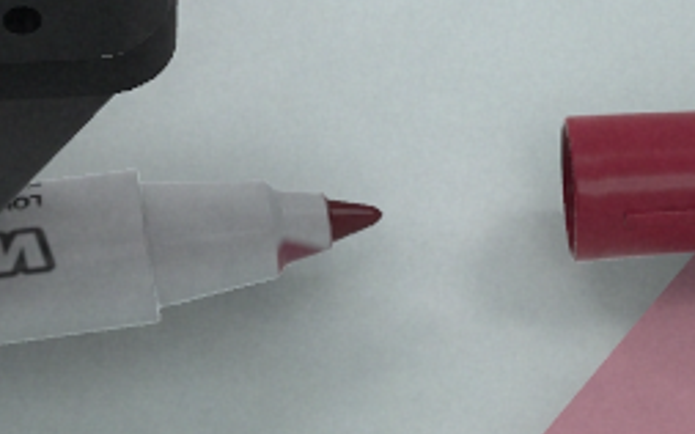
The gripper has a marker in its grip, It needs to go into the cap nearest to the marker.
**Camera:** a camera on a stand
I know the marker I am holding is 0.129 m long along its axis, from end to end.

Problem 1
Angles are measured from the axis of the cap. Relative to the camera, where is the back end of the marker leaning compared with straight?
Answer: Toward the camera

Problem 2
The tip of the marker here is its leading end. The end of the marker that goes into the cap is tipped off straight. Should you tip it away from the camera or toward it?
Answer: toward

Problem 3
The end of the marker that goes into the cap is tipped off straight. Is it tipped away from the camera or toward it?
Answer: away

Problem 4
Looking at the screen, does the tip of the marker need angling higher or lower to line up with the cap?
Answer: Lower

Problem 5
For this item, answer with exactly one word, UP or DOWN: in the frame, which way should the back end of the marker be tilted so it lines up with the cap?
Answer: UP

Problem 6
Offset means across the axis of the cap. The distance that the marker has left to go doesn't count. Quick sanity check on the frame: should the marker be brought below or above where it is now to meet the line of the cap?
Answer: Above

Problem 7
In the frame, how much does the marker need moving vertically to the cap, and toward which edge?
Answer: 1 mm, toward the top edge

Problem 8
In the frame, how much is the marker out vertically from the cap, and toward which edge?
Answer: 1 mm, toward the bottom edge
